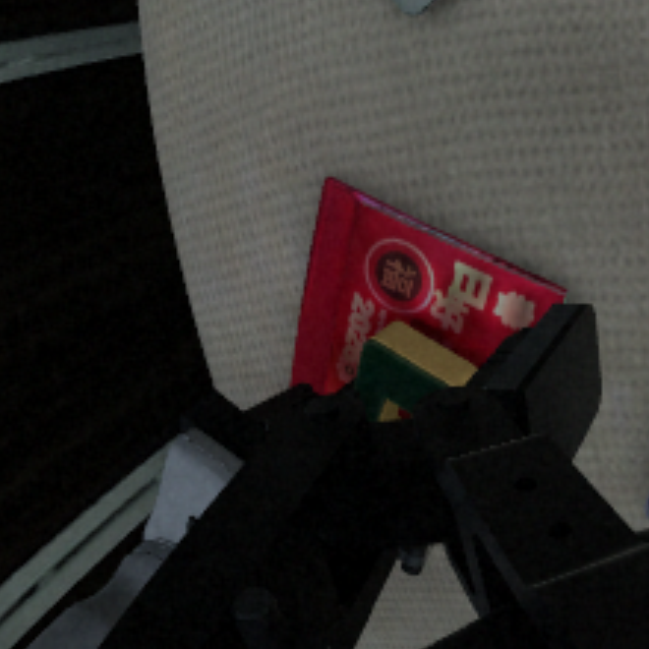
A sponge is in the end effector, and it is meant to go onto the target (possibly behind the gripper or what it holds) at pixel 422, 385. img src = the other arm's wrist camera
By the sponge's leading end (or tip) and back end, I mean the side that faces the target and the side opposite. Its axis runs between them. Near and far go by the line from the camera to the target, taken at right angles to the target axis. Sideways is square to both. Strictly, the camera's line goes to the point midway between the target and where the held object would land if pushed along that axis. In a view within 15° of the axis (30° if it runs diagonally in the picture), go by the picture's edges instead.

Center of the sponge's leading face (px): (419,407)
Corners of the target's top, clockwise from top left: (355,198), (566,296), (491,542), (316,452)
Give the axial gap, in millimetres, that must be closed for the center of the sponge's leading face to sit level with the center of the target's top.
Hard to tell from this far: about 0 to 22 mm. A closer look would settle it.
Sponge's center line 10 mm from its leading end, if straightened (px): (412,414)
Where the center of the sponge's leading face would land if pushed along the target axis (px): (426,399)
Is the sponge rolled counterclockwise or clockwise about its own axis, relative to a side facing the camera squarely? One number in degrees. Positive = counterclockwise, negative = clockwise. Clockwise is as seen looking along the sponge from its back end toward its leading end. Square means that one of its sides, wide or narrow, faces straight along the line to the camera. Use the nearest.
23.3
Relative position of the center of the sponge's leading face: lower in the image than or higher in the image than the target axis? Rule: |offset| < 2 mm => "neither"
Lower
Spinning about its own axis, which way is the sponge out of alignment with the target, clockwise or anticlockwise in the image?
It's out clockwise.
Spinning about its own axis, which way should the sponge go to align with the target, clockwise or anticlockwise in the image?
It should go anticlockwise.
